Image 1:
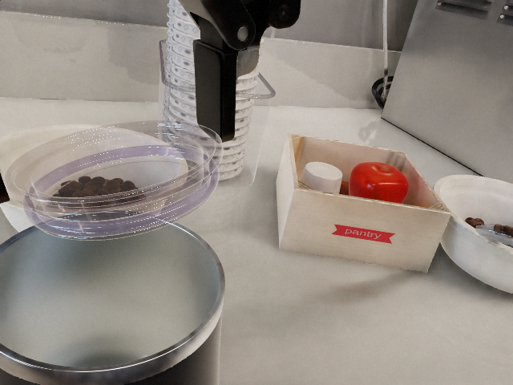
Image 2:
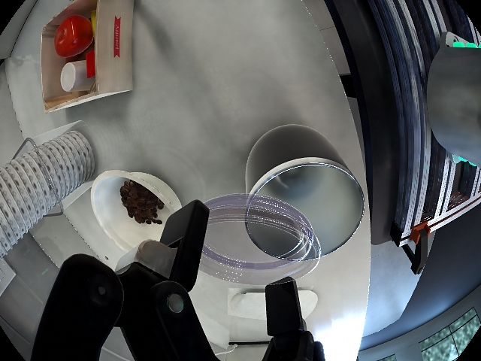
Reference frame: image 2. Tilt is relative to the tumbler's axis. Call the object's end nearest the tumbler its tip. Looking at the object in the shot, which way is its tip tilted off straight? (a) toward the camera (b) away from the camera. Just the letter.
a
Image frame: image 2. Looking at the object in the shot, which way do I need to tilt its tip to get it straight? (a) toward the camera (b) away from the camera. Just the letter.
b
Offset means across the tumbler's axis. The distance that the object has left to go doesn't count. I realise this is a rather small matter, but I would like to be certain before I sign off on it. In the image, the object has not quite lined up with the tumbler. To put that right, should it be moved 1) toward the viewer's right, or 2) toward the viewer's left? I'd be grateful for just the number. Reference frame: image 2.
1
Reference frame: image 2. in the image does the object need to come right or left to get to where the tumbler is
right
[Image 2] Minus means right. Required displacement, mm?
-35 mm
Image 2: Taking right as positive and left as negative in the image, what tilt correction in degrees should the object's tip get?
-3°
